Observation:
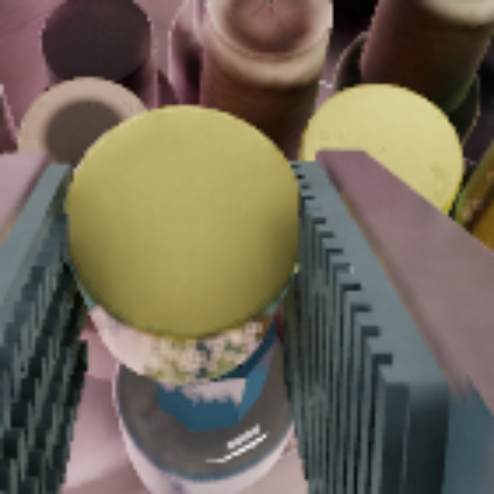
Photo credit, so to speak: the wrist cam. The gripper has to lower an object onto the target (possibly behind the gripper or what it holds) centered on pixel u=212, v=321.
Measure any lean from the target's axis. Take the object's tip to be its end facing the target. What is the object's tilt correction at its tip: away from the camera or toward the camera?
The tip needs 7° toward the camera.
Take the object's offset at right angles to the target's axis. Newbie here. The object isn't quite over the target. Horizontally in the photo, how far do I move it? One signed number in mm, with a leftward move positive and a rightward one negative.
-3.6 mm
